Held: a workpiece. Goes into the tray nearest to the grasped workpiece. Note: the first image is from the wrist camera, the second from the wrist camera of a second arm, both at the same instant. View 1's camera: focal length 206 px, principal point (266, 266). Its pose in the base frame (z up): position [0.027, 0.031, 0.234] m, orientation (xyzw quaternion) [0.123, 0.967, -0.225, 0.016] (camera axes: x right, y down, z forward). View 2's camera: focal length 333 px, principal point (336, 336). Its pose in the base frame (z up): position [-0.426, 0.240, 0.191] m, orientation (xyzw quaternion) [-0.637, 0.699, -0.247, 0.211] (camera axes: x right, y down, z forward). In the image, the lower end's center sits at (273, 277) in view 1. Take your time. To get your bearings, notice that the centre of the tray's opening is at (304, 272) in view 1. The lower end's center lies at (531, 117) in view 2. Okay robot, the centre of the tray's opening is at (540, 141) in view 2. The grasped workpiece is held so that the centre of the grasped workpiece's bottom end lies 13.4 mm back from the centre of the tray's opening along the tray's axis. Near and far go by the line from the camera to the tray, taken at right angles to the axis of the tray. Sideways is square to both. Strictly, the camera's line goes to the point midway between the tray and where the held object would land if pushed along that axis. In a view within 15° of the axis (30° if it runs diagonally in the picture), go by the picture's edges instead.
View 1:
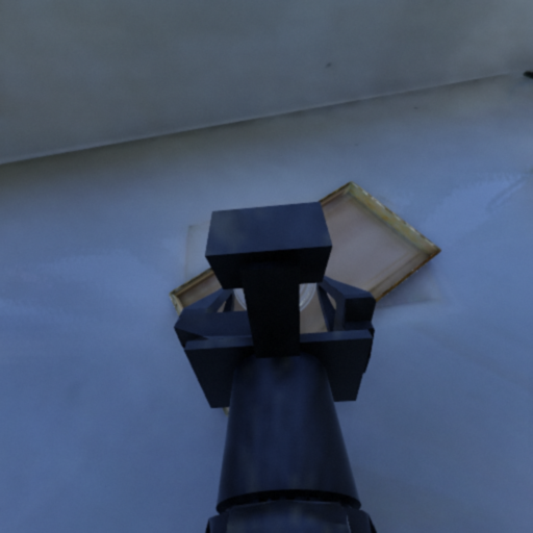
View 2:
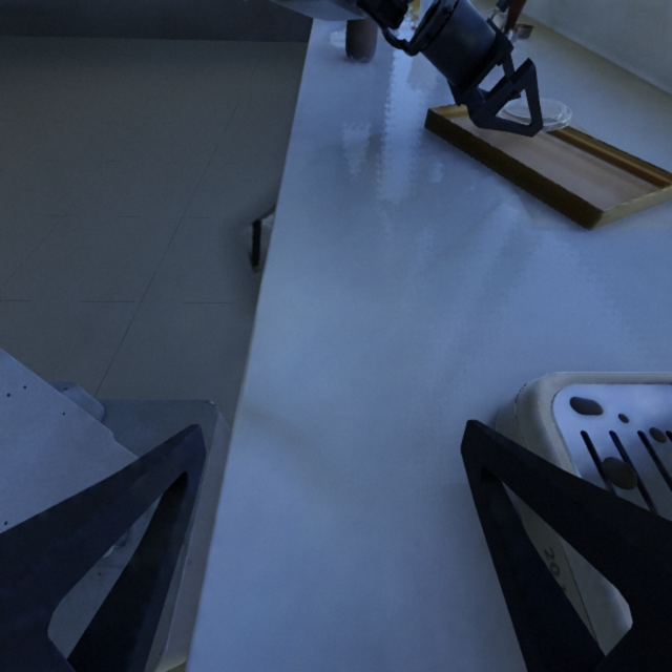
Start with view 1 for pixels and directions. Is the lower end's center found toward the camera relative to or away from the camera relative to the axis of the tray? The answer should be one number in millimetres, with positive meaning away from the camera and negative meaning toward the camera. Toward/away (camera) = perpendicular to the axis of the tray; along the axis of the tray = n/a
-13.0

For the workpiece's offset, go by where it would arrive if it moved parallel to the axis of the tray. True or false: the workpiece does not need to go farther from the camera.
False

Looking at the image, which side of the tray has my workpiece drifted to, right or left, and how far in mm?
Left, 32.5 mm

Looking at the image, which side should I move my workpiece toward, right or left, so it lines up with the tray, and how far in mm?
Right, 32.5 mm

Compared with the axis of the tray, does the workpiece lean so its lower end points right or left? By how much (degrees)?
Left, 1°

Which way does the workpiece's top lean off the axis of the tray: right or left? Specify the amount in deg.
Right, 1°

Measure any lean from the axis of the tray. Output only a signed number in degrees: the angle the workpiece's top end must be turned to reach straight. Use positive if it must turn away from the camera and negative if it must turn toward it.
6

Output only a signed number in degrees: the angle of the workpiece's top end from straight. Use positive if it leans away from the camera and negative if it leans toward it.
-6
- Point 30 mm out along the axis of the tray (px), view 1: (306, 259)
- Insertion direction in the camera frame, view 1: [0.09, 0.43, 0.90]
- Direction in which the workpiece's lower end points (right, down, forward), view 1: [0.08, 0.33, 0.94]
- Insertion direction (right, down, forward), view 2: [-0.02, 0.61, 0.79]
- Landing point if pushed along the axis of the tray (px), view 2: (526, 129)
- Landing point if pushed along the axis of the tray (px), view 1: (274, 281)

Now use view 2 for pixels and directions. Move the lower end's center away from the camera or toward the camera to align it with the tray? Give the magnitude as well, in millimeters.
Toward, 27.5 mm

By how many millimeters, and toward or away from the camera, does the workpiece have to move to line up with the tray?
27.5 mm toward the camera.
